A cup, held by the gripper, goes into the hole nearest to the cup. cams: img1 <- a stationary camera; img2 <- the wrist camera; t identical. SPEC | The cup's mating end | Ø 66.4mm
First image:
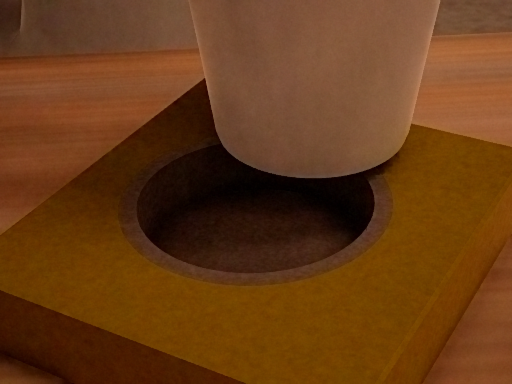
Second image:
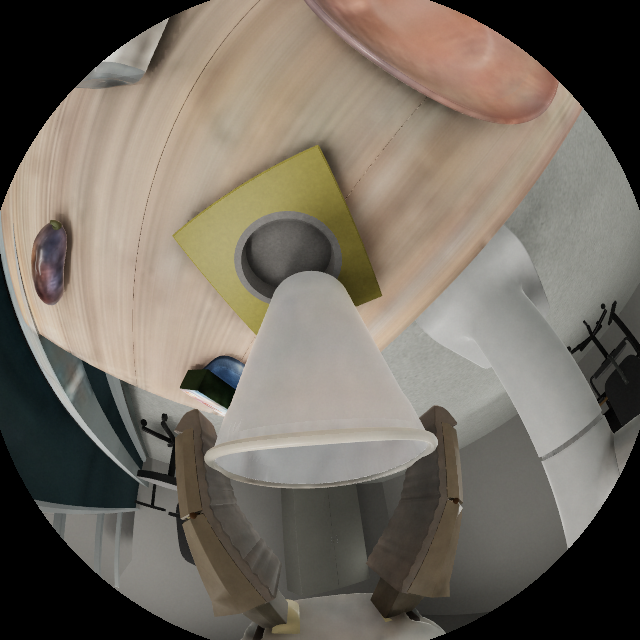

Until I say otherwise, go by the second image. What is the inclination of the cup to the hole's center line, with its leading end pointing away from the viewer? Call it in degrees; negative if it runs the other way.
0
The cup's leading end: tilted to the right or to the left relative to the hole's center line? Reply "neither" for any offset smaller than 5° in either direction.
neither
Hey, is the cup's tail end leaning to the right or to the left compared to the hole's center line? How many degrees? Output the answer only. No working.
1° left
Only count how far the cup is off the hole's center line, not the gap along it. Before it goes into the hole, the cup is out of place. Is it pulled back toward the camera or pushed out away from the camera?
Pushed out
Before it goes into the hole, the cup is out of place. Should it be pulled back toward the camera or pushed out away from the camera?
Pulled back
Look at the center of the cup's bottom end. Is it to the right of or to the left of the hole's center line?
right
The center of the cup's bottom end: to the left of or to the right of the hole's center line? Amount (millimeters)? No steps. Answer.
16.6 mm right
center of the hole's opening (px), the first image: [255, 199]
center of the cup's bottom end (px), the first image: [312, 127]
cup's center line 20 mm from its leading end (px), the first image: [312, 71]
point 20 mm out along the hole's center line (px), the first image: [253, 141]
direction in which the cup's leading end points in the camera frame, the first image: [0.02, 0.83, 0.55]
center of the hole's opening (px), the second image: [287, 264]
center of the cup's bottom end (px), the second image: [310, 303]
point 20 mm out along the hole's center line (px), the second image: [286, 277]
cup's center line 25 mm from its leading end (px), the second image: [312, 324]
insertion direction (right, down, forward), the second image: [-0.09, -0.66, 0.75]
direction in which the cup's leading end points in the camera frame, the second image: [-0.08, -0.67, 0.74]
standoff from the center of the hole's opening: 5.6 mm
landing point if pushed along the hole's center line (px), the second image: [310, 299]
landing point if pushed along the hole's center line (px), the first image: [312, 142]
